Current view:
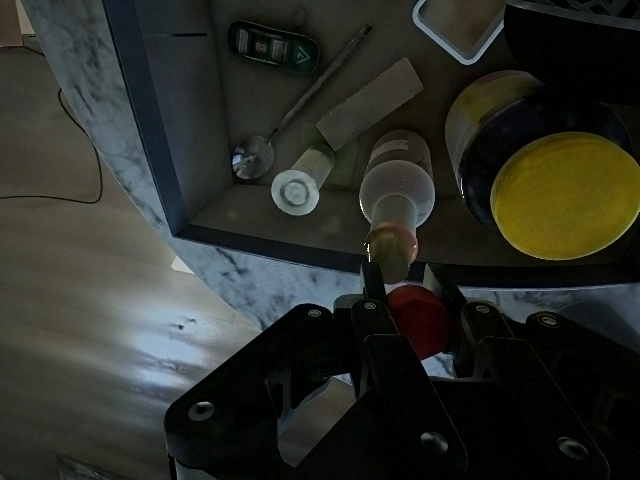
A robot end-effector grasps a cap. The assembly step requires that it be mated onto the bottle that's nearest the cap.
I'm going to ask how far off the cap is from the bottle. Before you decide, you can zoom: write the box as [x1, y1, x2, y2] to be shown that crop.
[330, 230, 500, 400]
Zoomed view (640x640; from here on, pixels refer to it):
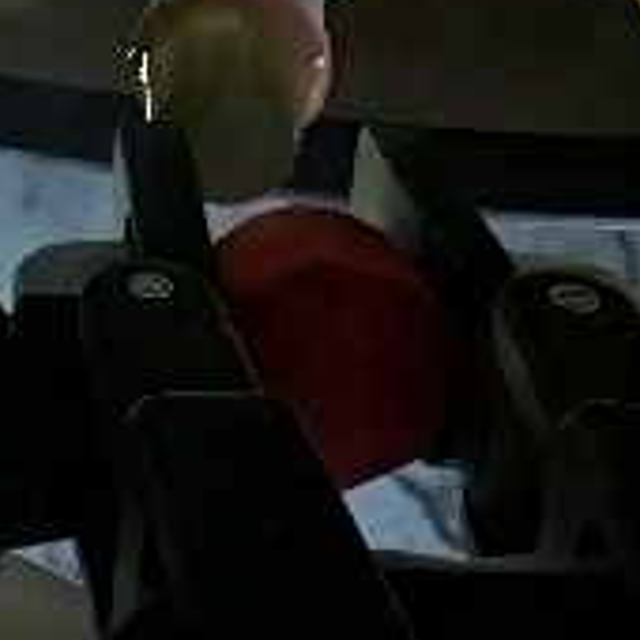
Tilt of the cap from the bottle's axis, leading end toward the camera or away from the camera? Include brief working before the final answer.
Leading end at (300, 312)
10 mm back along its center line: (322, 357)
If it were straight, that would be at (299, 378)
The difference has a component of 20.1 px toward the camera
At about 7.96 px/mm, that's 20.1 / 7.96 = 2.5 mm
Its tail end leans asin(2.5 / 10) = 14° that way, so its leading end points away from the camera
Answer: Away
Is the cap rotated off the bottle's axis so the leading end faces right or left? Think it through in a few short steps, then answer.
Leading end at (300, 312)
10 mm back along its center line: (322, 357)
If it were straight, that would be at (299, 378)
The difference has a component of 21.4 px right
At about 10.71 px/mm, that's 21.4 / 10.71 = 2.0 mm
Its tail end leans asin(2.0 / 10) = 12° that way, so its leading end points left
Answer: Left
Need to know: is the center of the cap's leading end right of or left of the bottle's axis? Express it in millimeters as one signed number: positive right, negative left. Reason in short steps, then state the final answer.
Leading end at (300, 312), bottle at (220, 145)
Gap along the axis ≈ 29.6 mm
Pushed straight on, it lands at (302, 154)
Its miss has a component of 82.4 px right
Scale that way ≈ 8.43 px/mm
Offset = 82.4 / 8.43 = 9.8 mm
Answer: 9.8
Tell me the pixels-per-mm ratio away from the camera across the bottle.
6.9
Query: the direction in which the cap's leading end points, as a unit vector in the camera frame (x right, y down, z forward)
[0.02, -0.24, 0.97]
